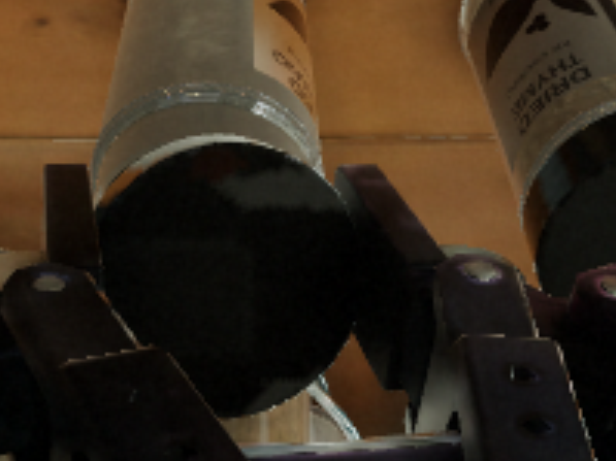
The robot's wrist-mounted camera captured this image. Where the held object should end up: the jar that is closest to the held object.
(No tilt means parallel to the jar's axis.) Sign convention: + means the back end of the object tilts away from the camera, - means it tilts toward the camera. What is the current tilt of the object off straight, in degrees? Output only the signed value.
-30.4
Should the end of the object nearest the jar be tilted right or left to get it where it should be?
right
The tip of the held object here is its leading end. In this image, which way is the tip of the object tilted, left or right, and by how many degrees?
Left, 10.8 degrees
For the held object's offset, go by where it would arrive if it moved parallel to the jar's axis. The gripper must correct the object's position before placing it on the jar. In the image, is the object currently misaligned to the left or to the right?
To the right
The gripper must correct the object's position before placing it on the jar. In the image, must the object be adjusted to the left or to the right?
To the left
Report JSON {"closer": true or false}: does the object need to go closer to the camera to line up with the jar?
{"closer": false}
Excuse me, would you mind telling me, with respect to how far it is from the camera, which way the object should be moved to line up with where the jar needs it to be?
Farther from the camera
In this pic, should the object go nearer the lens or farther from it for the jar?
Farther
